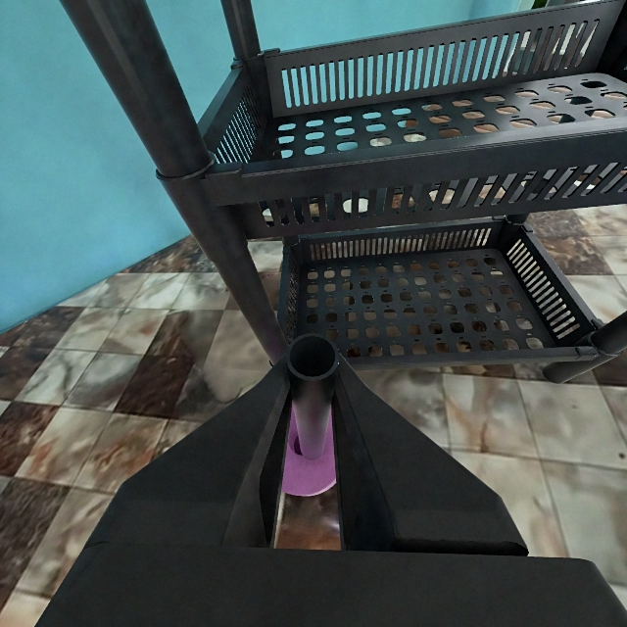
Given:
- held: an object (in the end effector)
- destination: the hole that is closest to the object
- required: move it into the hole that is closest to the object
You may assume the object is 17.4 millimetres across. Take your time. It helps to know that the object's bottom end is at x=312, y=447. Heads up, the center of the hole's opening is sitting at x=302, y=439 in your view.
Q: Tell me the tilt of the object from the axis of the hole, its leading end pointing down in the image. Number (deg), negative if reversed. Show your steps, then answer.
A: Leading end at x=312, y=447
50 mm back along its center line: x=312, y=429
If it were straight, that would be at x=302, y=434
The difference has a component of 4.3 px up in the image
At about 1.79 px/mm, that's 4.3 / 1.79 = 2.4 mm
Its rear end leans asin(2.4 / 50) = 3° that way, so its leading end points down in the image
Final answer: 3
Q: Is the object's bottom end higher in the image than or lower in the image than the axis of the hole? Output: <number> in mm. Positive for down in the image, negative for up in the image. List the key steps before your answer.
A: Leading end at x=312, y=447, hole at x=302, y=439
Gap along the axis ≈ 4.0 mm
Pushed straight in, it lands at x=312, y=448
Its miss has a component of 9.1 px down in the image
Scale that way ≈ 1.42 px/mm
Offset = 9.1 / 1.42 = 6.4 mm
Final answer: 6.4
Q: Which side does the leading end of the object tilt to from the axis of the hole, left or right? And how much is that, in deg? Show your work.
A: Leading end at x=312, y=447
50 mm back along its center line: x=312, y=429
If it were straight, that would be at x=302, y=434
The difference has a component of 10.0 px right
At about 1.65 px/mm, that's 10.0 / 1.65 = 6.1 mm
Its rear end leans asin(6.1 / 50) = 7° that way, so its leading end points left
Final answer: 7 deg left
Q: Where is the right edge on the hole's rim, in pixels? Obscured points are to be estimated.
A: x=316, y=439
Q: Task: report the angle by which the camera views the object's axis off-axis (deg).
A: 11
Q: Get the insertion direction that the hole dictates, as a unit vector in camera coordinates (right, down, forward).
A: [0.12, 0.57, 0.81]
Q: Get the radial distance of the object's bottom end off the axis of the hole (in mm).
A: 10.6
